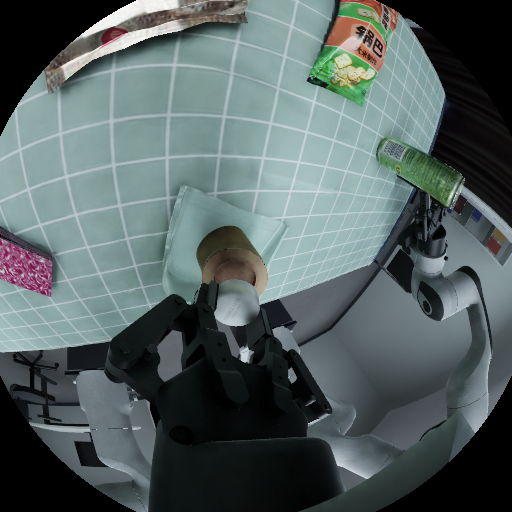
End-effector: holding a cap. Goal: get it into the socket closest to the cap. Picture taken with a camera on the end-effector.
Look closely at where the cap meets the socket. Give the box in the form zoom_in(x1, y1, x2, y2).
zoom_in(180, 230, 290, 340)
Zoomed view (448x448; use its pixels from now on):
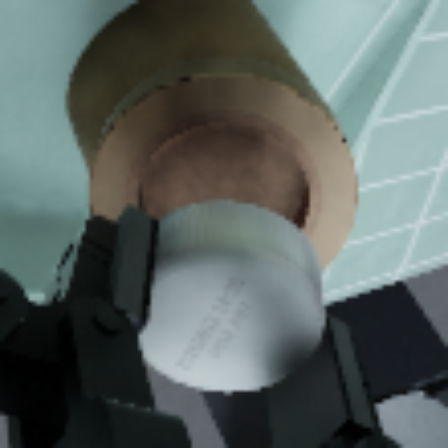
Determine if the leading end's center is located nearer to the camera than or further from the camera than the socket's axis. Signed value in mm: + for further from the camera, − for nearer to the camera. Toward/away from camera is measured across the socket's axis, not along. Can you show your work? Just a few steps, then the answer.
Leading end at x=226, y=278, socket at x=223, y=202
Gap along the axis ≈ 29.0 mm
Pushed straight in, it lands at x=223, y=213
Its miss has a component of 10.8 px further from the camera
Scale that way ≈ 3.54 px/mm
Offset = 10.8 / 3.54 = 3.1 mm
=> 3.1
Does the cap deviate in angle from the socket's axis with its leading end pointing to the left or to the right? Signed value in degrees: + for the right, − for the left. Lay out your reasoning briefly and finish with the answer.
Leading end at x=226, y=278
10 mm back along its center line: x=224, y=309
If it were straight, that would be at x=227, y=304
The difference has a component of 4.0 px to the left
At about 4.85 px/mm, that's 4.0 / 4.85 = 0.8 mm
Its tail end leans asin(0.8 / 10) = 5° that way, so its leading end points to the right
=> 5
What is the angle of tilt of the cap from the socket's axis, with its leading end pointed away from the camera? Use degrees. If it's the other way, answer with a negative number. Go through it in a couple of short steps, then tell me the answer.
If it were straight, the cap would be seen about 34° from end-on
It's seen about 40° from end-on
Its tail end leans 40 - 34 = 6° further from the camera, so its leading end points nearer to the camera
=> -6
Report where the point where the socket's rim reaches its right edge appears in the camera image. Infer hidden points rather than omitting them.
x=309, y=199
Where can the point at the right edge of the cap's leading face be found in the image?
x=322, y=278
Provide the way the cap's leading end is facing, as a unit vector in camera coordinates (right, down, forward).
[-0.03, -0.46, 0.89]
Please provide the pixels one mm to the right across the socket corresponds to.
4.0
